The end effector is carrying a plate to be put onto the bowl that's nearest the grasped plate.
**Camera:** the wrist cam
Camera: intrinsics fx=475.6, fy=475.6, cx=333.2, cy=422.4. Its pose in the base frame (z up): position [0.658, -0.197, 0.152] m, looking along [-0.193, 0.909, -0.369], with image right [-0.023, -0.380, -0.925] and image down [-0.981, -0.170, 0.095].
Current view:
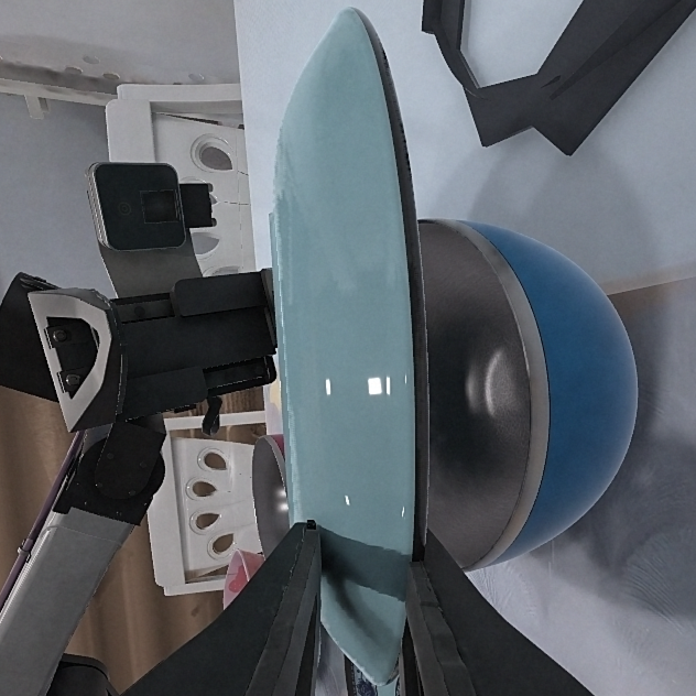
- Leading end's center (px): (344,372)
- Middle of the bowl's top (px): (404,401)
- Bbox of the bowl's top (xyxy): [338, 218, 532, 575]
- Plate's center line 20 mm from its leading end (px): (283,376)
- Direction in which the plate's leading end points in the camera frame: [0.99, -0.07, 0.11]
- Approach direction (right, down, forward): [0.92, -0.09, 0.37]
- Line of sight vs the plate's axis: 82 degrees
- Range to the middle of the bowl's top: 17.4 cm
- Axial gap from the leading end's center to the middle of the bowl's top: 25.3 mm
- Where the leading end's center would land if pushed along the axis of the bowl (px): (411,368)
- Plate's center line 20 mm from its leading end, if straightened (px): (285,376)
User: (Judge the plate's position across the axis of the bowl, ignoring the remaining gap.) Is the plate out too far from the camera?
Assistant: No
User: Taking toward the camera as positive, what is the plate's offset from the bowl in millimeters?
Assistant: 6.4 mm
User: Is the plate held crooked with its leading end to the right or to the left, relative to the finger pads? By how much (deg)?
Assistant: Right, 80 degrees
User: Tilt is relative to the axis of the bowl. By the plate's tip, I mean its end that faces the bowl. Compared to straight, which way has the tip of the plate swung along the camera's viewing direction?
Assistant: Toward the camera
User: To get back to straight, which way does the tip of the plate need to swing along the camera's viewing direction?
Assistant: Away from the camera
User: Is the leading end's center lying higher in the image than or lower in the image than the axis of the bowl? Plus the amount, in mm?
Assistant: Higher, 11.4 mm
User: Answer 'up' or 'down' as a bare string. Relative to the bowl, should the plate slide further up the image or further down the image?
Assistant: down
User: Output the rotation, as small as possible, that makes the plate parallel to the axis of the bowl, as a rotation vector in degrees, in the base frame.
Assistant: [16, 1, 0]
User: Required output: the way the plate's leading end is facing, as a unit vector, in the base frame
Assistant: [0.02, -0.27, -0.96]
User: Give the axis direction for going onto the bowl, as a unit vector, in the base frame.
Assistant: [0.00, 0.00, -1.00]
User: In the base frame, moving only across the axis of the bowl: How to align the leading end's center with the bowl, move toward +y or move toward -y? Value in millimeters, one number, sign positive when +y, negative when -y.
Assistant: 4.7
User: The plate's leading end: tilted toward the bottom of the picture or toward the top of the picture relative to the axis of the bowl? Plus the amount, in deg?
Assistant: Down, 1 degree
